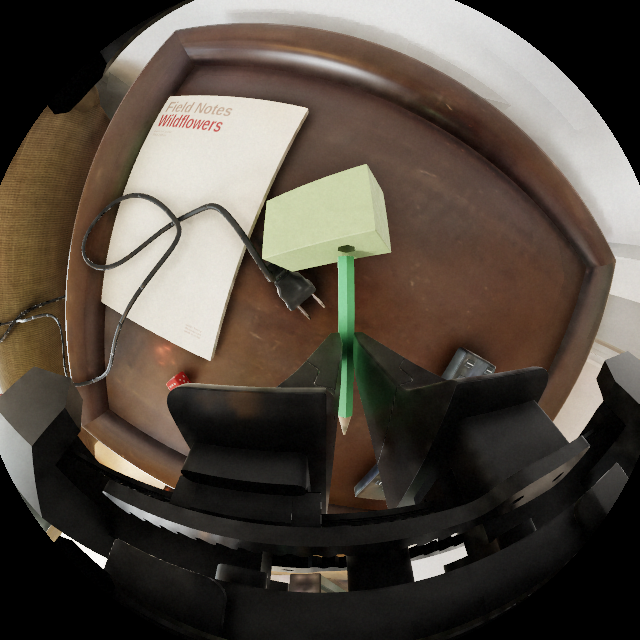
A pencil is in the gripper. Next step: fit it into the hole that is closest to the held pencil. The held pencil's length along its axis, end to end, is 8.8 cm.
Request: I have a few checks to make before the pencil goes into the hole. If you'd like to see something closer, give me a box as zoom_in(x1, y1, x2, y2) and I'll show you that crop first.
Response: zoom_in(300, 210, 410, 320)
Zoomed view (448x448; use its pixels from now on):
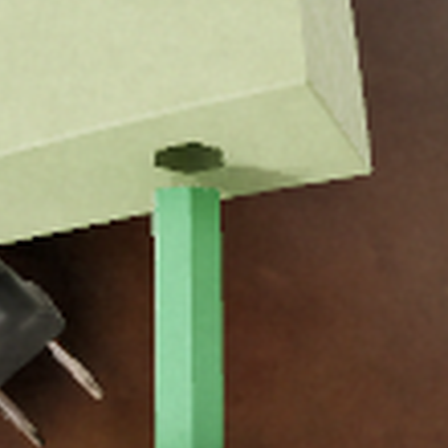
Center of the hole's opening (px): (190,158)
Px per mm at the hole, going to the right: 9.4
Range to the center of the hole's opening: 10.5 cm
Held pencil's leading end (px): (186,190)
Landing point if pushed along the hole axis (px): (185,170)
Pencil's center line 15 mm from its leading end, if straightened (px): (191,322)
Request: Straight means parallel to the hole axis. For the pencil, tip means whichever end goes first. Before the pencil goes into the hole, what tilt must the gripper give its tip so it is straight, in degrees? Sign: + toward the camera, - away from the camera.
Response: -14°
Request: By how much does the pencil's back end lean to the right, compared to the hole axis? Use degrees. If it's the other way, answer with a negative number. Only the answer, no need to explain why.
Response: -1
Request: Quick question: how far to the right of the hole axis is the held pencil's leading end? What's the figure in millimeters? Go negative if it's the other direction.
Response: -0.6
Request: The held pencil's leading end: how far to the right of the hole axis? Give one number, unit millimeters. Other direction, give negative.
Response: -0.6
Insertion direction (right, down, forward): [-0.01, -0.99, 0.12]
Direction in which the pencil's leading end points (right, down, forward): [-0.01, -0.99, -0.12]
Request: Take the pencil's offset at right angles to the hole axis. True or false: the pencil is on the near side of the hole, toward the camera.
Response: False
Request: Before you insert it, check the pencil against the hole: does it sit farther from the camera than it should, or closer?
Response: Farther
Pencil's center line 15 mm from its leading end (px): (188,327)
